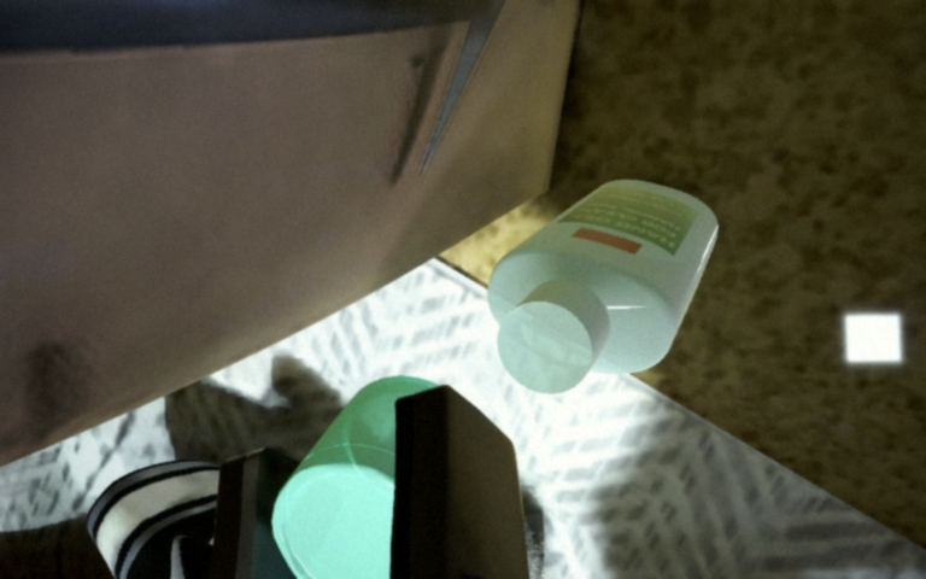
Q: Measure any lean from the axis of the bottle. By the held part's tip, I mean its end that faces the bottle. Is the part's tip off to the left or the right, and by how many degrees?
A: The left, 10°
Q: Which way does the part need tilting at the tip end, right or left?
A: Right
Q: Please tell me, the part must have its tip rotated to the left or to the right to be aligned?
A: To the right.
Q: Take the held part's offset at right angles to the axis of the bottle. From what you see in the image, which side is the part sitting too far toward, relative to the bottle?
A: The left
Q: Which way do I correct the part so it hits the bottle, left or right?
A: right
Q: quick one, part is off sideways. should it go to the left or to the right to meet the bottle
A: to the right
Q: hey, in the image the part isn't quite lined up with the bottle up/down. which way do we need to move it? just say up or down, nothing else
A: up
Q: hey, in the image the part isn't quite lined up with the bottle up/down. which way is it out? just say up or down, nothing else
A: down
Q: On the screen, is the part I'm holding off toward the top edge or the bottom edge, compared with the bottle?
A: bottom
